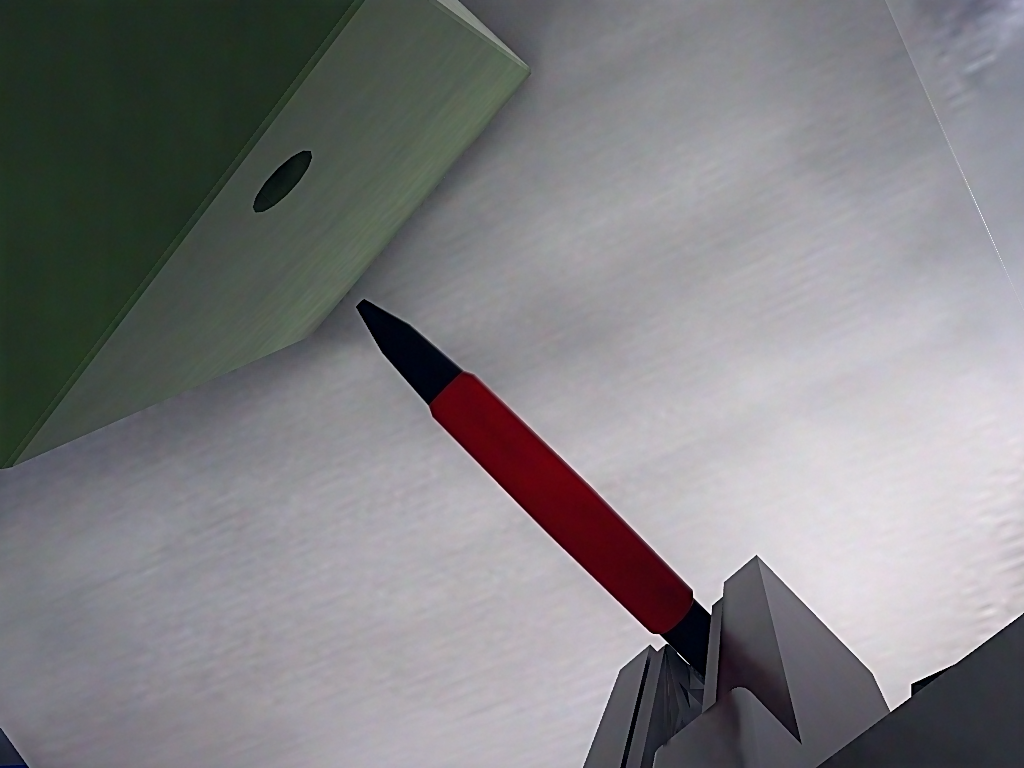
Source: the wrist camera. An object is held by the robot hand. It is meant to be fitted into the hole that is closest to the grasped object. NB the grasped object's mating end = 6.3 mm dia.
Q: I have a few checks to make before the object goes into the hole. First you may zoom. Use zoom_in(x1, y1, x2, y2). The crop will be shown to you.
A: zoom_in(120, 100, 620, 600)
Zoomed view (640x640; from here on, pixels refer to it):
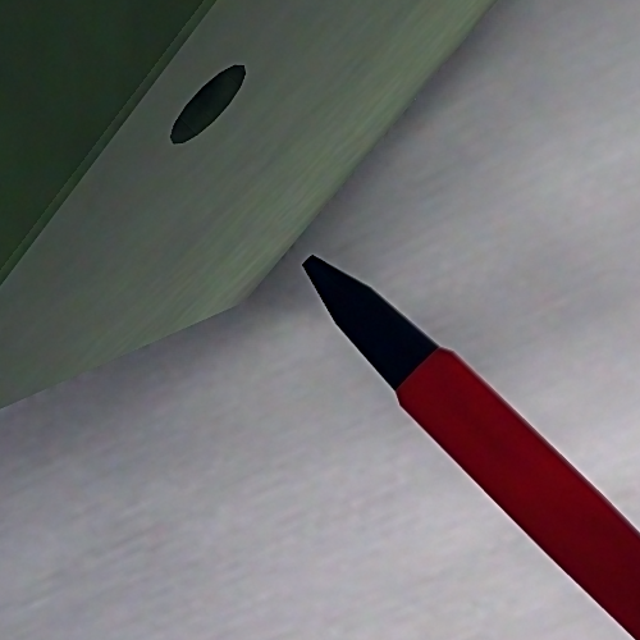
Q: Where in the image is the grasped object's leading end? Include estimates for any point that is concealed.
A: (307, 260)
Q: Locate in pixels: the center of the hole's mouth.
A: (208, 104)
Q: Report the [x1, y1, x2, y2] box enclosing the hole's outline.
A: [170, 64, 245, 143]
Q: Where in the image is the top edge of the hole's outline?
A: (244, 66)
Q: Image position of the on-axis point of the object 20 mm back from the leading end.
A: (490, 441)
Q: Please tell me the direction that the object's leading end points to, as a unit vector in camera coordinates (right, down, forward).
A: [-0.71, -0.70, 0.00]
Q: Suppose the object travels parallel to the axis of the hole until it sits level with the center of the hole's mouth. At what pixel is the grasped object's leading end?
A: (171, 133)
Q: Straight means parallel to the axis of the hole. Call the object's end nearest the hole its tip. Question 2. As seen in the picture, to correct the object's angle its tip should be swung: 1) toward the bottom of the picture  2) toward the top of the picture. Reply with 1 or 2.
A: 1
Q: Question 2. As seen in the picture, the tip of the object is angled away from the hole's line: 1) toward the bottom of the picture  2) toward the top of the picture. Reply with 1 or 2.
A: 2
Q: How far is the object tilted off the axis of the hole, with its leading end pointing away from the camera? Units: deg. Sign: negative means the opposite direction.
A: 1.2
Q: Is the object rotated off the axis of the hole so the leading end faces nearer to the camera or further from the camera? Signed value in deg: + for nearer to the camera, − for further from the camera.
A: -1.2
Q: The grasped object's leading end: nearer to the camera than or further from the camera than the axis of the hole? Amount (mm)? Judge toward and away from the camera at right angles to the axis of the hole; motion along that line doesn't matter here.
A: 1.7 mm nearer
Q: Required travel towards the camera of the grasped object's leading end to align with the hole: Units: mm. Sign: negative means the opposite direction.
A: -1.7
